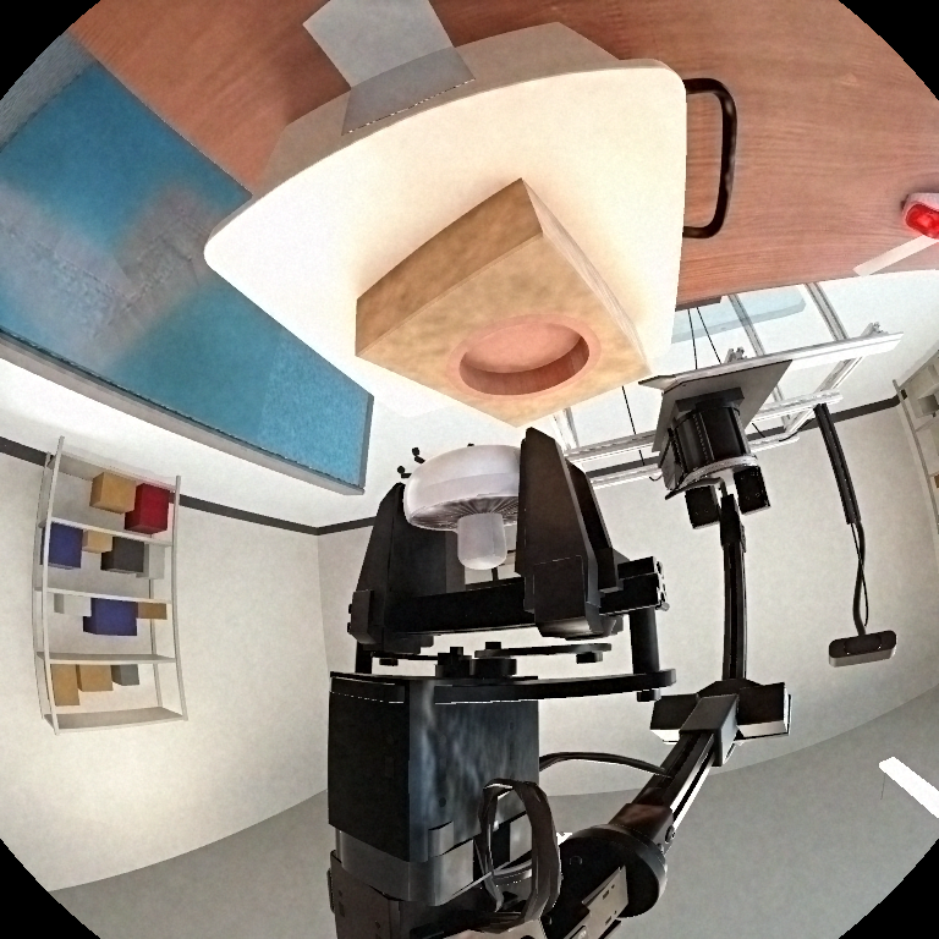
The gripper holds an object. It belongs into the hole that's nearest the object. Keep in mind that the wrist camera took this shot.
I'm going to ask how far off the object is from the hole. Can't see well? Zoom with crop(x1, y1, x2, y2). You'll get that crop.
crop(280, 300, 660, 680)
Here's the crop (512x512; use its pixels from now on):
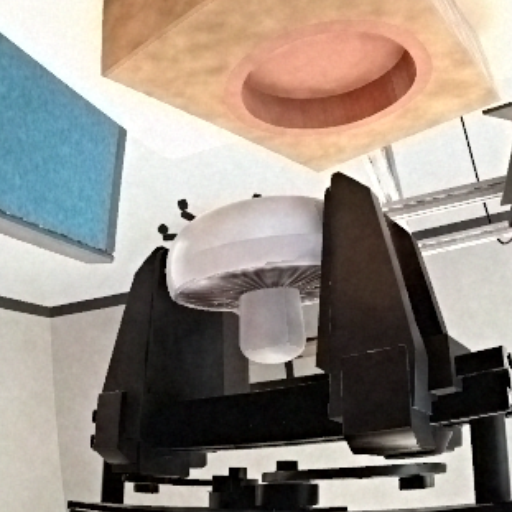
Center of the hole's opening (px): (330, 86)
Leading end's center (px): (264, 220)
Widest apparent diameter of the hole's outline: 177 px
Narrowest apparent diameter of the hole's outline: 93 px
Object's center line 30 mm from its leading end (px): (280, 348)
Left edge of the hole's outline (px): (242, 101)
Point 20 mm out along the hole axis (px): (344, 153)
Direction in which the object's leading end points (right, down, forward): [-0.11, -0.94, 0.33]
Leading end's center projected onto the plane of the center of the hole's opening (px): (247, 88)
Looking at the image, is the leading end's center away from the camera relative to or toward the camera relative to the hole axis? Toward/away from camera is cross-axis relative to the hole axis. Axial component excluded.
Toward
